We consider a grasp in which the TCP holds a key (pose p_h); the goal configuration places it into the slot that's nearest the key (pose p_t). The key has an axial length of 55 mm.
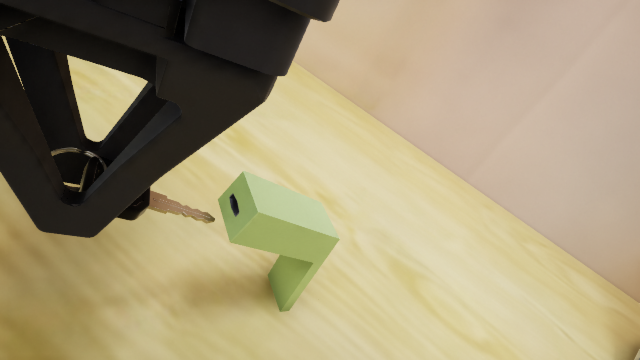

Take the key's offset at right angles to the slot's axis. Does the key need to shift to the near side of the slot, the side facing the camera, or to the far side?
near

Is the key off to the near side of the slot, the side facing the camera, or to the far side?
far

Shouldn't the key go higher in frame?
Yes

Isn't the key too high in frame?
No

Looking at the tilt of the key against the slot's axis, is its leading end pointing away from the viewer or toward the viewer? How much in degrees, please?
9 deg toward

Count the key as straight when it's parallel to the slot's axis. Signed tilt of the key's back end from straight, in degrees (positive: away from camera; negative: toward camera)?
+9°

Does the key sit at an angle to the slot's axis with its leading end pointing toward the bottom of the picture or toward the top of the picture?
Down

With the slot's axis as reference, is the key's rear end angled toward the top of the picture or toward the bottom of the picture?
Up

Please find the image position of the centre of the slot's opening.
(234, 204)

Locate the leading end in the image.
(214, 220)

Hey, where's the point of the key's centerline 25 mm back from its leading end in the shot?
(146, 198)

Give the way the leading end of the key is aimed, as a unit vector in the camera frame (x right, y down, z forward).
[0.74, 0.35, 0.58]

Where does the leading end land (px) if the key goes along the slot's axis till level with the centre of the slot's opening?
(220, 222)

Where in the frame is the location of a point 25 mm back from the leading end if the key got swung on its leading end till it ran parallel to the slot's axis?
(149, 201)
